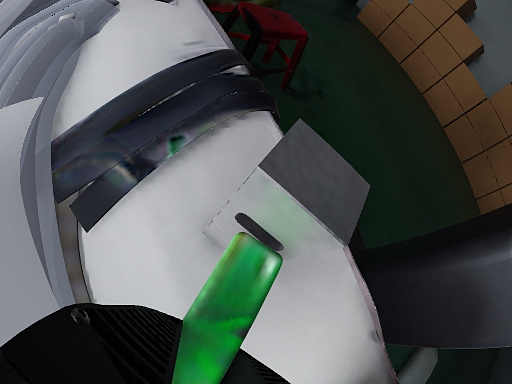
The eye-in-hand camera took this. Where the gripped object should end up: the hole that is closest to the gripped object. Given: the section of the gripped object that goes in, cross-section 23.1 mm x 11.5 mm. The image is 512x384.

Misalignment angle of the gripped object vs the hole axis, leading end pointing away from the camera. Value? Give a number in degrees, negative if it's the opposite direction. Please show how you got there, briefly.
If it were straight, the gripped object would be seen about 70° from end-on
It's seen about 67° from end-on
Its tail end leans 70 - 67 = 3° nearer to the camera, so its leading end points further from the camera
So: 3
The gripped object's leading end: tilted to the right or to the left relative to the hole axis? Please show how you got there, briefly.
Leading end at [260, 244]
50 mm back along its center line: [198, 351]
If it were straight, that would be at [188, 343]
The difference has a component of 12.1 px to the right
At about 2.74 px/mm, that's 12.1 / 2.74 = 4.4 mm
Its tail end leans asin(4.4 / 50) = 5° that way, so its leading end points to the left
So: left
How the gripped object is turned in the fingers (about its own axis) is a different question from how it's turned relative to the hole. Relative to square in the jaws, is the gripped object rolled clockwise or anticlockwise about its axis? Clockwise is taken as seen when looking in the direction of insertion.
anticlockwise
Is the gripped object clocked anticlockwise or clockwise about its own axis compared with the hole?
anticlockwise
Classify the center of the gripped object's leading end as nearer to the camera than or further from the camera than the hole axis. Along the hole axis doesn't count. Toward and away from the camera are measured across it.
further
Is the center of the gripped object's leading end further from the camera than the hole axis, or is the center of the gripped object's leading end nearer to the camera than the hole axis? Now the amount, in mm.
further, 4.1 mm
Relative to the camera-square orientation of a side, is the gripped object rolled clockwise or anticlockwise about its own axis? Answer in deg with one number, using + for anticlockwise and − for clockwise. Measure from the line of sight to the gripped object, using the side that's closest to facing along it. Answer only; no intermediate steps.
-9
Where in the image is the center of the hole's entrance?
[259, 233]
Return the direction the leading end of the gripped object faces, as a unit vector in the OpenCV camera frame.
[0.45, -0.69, 0.56]
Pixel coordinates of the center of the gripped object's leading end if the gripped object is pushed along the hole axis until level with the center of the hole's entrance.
[263, 240]
